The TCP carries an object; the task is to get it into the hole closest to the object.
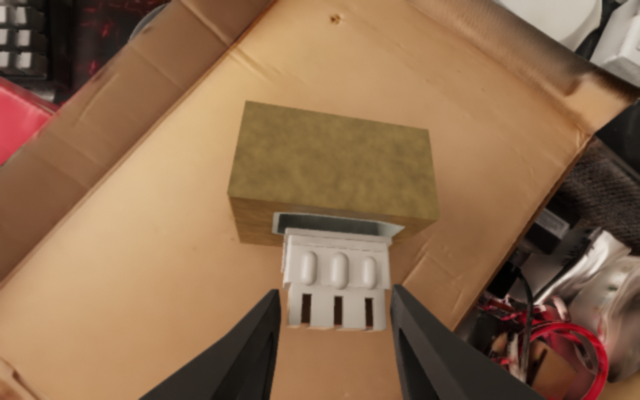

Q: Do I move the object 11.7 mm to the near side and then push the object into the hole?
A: Yes. It's already straight, so go ahead.

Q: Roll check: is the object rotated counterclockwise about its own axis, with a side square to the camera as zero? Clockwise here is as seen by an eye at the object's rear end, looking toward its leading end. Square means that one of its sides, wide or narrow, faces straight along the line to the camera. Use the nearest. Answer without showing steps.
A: No

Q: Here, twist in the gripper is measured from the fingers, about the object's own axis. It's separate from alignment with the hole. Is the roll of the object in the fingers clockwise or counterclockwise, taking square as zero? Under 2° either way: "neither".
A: Clockwise
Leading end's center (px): (335, 240)
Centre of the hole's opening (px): (334, 230)
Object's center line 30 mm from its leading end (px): (333, 316)
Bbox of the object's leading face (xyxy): [283, 227, 392, 251]
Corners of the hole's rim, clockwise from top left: (280, 211), (402, 225), (377, 244), (276, 234)
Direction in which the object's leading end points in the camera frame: [0.04, -0.89, 0.45]

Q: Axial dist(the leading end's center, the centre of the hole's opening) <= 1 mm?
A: Yes
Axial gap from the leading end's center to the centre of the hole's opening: 0.6 mm
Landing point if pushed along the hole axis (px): (335, 239)
